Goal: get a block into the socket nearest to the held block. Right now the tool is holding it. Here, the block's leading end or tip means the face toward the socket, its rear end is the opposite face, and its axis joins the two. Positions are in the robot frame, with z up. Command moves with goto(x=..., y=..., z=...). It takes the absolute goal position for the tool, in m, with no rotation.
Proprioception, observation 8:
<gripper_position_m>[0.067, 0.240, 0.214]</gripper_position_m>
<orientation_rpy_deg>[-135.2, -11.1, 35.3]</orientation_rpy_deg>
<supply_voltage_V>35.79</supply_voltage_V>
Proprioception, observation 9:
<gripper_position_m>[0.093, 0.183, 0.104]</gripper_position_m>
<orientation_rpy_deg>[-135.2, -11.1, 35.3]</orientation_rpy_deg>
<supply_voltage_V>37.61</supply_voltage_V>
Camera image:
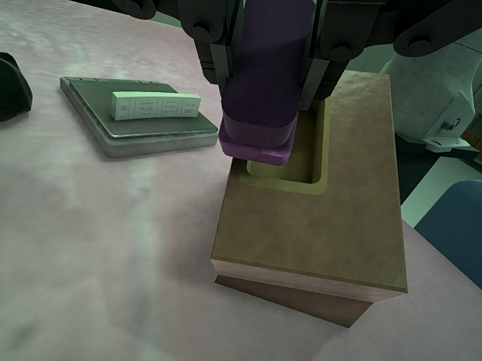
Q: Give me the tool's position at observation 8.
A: [0.067, 0.240, 0.214]

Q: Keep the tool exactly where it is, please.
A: goto(x=0.093, y=0.183, z=0.104)
